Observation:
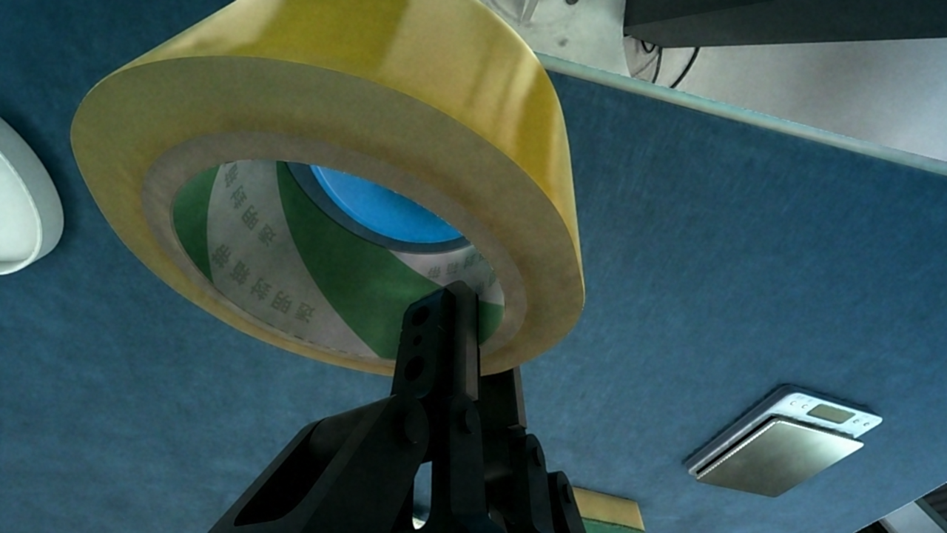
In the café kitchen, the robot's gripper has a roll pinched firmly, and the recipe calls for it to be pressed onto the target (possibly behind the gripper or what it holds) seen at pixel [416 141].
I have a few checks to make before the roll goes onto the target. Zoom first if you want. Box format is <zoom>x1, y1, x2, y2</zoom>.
<zoom>150, 0, 660, 510</zoom>
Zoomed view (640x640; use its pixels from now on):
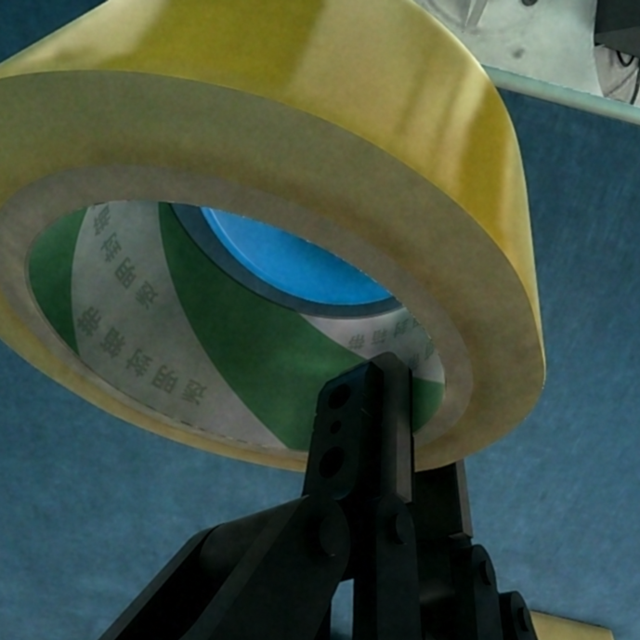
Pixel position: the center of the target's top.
(334, 177)
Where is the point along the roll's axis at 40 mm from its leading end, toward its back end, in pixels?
(261, 346)
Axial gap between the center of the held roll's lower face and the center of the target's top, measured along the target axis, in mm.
Hard to tell when looking along the axis: roughly 43 to 61 mm. A side view would settle it.
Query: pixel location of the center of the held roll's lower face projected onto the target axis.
(311, 219)
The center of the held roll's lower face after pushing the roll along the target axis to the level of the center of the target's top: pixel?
(335, 178)
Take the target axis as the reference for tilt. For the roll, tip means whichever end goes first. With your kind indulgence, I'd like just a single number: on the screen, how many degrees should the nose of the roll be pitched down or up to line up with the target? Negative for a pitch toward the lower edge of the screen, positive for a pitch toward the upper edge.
-20.1°
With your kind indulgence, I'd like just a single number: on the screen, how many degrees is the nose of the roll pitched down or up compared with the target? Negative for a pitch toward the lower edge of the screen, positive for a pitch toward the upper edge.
+20.1°
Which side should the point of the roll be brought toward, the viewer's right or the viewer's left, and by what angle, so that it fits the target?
The viewer's left, 8.1°
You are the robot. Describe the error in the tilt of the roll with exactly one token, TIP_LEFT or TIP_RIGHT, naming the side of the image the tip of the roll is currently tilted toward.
TIP_RIGHT
